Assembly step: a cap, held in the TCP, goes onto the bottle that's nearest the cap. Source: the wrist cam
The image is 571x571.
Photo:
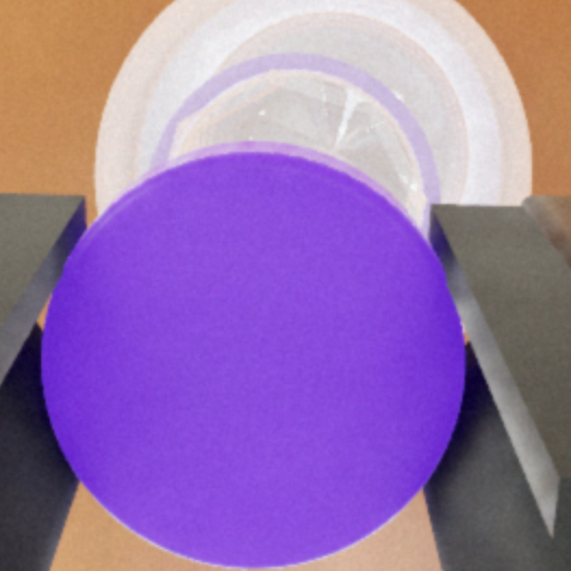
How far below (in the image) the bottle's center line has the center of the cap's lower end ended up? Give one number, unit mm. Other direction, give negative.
8.9

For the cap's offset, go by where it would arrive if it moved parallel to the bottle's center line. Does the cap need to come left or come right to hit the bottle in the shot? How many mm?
Right, 1.3 mm

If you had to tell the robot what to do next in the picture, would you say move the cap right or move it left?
I'd say move it right.

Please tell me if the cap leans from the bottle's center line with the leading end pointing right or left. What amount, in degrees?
4 degrees left
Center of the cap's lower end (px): (255, 344)
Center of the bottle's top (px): (287, 213)
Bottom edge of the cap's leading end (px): (256, 533)
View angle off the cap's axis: 10 degrees

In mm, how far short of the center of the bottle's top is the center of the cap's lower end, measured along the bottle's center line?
Hard to tell from nearly end-on: roughly 14 to 28 mm. A look from the side would help.
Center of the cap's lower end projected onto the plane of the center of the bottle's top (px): (274, 303)
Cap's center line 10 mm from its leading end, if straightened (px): (245, 367)
